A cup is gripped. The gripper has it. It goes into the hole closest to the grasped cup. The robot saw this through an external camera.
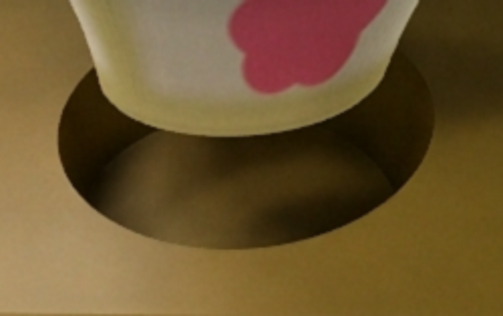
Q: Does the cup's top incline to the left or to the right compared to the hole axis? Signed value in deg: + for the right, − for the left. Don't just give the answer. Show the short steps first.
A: Lower end at (235, 70)
10 mm back along its center line: (239, 2)
If it were straight, that would be at (237, 9)
The difference has a component of 1.6 px to the right
At about 7.51 px/mm, that's 1.6 / 7.51 = 0.2 mm
Its top leans asin(0.2 / 10) = 1° that way, so its lower end points to the left
Final answer: 1
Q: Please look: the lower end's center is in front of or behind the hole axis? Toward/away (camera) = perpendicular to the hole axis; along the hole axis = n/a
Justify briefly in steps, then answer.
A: Lower end at (235, 70), hole at (232, 113)
Gap along the axis ≈ 7.0 mm
Pushed straight in, it lands at (233, 107)
Its miss has a component of 5.9 px away from the viewer
Scale that way ≈ 4.22 px/mm
Offset = 5.9 / 4.22 = 1.4 mm
Final answer: behind
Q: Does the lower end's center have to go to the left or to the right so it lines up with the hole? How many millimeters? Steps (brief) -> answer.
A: Lower end at (235, 70), hole at (232, 113)
Gap along the axis ≈ 7.0 mm
Pushed straight in, it lands at (233, 107)
Its miss has a component of 0.9 px to the right
Scale that way ≈ 6.66 px/mm
Offset = 0.9 / 6.66 = 0.1 mm
Final answer: left, 0.1 mm
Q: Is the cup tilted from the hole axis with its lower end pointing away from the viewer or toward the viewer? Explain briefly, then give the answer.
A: If it were straight, the cup would be seen about 53° from end-on
It's seen about 65° from end-on
Its top leans 65 - 53 = 12° away from the viewer, so its lower end points toward the viewer
Final answer: toward
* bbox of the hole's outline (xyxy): [58, 7, 433, 249]
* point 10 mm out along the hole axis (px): (234, 59)
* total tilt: 12°
